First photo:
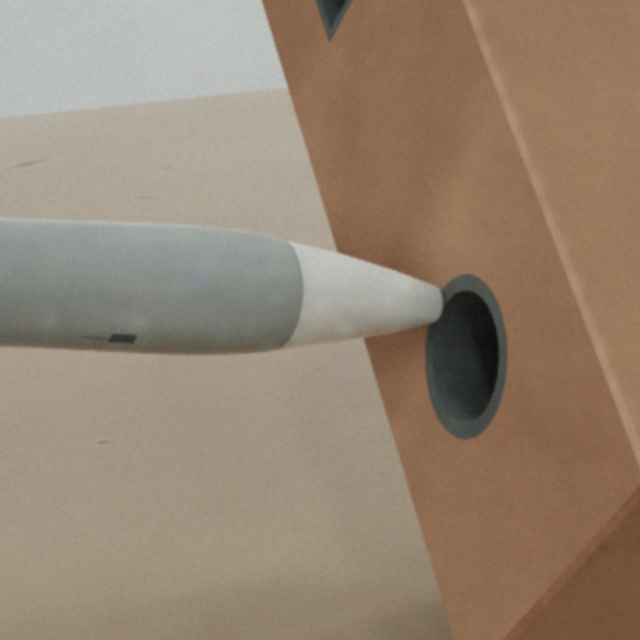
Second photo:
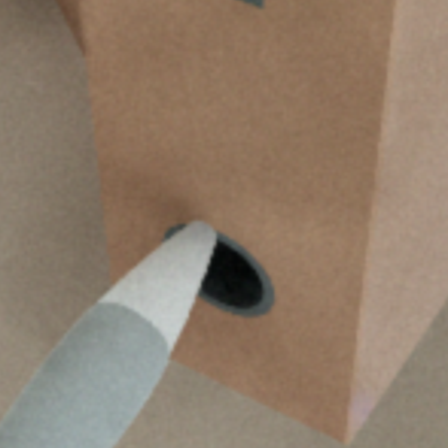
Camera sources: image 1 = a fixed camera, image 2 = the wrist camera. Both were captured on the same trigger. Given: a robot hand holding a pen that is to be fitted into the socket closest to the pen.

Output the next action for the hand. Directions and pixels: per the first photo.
Shift the pen 4.6 mm down in the image and 5.2 mm toward the camera. Then guide it straight in.
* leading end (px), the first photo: [434, 304]
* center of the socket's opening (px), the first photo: [464, 356]
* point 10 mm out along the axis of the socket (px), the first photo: [362, 354]
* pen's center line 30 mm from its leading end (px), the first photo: [120, 287]
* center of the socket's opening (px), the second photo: [217, 271]
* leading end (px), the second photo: [204, 230]
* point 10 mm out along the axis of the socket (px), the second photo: [170, 334]
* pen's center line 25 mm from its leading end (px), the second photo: [82, 399]
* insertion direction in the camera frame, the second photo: [0.58, -0.73, 0.35]
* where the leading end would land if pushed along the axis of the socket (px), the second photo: [205, 228]
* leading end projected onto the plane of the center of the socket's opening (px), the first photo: [437, 304]
